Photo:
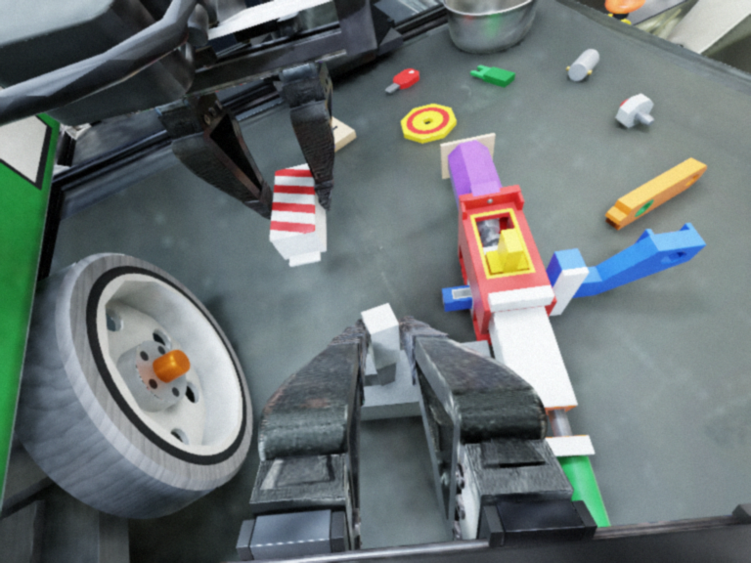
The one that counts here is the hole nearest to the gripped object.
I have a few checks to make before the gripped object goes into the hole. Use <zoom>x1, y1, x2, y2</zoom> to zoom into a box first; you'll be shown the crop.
<zoom>330, 310, 430, 410</zoom>
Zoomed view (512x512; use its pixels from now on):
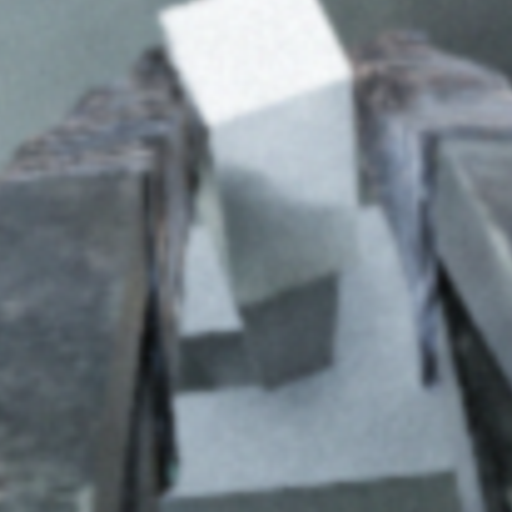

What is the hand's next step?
Tilt the gripped object's top 7° left and 8° down in the image, pivoting on its bottom. Twist it 18° clockwise, as seen from its top. Move the gripped object 8 mm left and 2 mm up in the image. Then slide it straight in.

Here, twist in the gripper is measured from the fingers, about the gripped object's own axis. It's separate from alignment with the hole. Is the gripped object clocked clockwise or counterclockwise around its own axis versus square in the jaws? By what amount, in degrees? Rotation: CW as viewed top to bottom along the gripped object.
16° counterclockwise
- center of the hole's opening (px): x=228, y=359
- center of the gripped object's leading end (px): x=293, y=364
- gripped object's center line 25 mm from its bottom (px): x=281, y=265
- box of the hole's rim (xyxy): [165, 324, 293, 395]
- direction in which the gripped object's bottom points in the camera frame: [0.08, 0.64, 0.77]
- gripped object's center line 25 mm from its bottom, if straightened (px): x=250, y=301
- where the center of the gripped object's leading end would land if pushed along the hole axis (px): x=296, y=369
